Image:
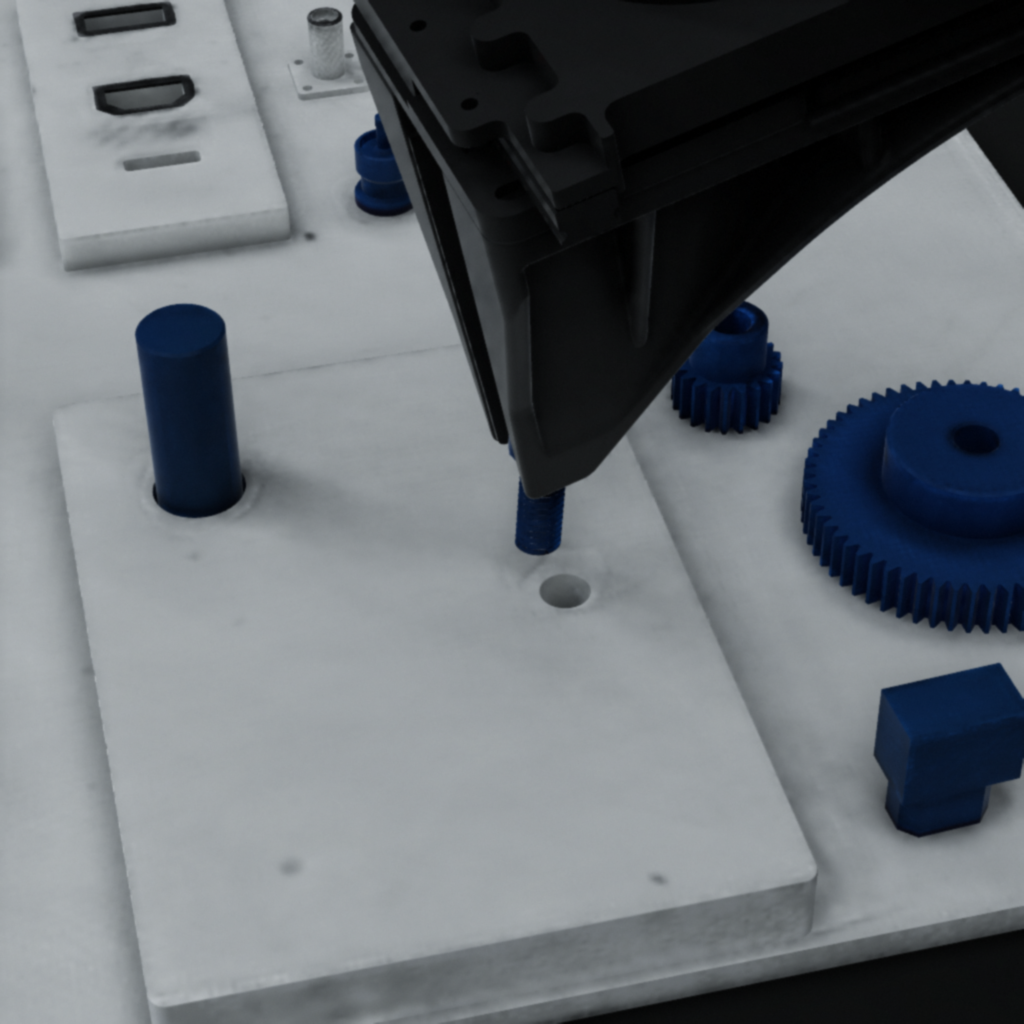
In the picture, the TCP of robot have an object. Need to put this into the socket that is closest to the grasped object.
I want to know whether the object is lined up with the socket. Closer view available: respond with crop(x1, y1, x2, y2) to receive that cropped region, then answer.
crop(470, 480, 630, 640)
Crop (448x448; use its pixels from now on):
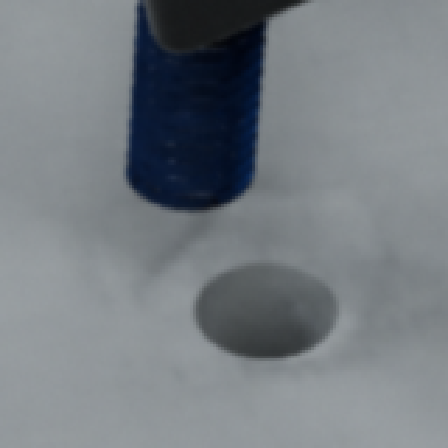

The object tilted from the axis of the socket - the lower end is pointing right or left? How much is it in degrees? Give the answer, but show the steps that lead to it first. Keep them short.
Lower end at (190, 173)
10 mm back along its center line: (199, 48)
If it were straight, that would be at (189, 52)
The difference has a component of 10.4 px right
At about 16.06 px/mm, that's 10.4 / 16.06 = 0.6 mm
Its back end leans asin(0.6 / 10) = 3° that way, so its lower end points left
=> left, 3°

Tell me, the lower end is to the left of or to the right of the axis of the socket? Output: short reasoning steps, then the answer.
Lower end at (190, 173), socket at (266, 308)
Gap along the axis ≈ 6.8 mm
Pushed straight in, it lands at (190, 252)
Its miss has a component of 75.8 px left
Scale that way ≈ 15.75 px/mm
Offset = 75.8 / 15.75 = 4.8 mm
=> left

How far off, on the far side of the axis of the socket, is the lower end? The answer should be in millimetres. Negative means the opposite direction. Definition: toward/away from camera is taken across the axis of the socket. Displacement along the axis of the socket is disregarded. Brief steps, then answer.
Lower end at (190, 173), socket at (266, 308)
Gap along the axis ≈ 6.8 mm
Pushed straight in, it lands at (190, 252)
Its miss has a component of 56.1 px to the far side
Scale that way ≈ 10.57 px/mm
Offset = 56.1 / 10.57 = 5.3 mm
=> +5.3

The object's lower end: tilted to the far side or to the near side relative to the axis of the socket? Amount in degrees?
near side, 2°

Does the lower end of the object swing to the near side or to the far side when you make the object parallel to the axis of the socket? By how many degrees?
far side, 2°

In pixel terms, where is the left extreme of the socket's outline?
(195, 309)

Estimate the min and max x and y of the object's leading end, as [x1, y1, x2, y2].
[125, 132, 254, 213]

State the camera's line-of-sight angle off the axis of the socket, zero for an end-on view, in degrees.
48°

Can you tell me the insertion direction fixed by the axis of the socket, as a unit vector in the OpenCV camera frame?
[0.01, 0.76, 0.65]

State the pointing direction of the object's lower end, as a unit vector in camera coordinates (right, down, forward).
[-0.05, 0.78, 0.62]
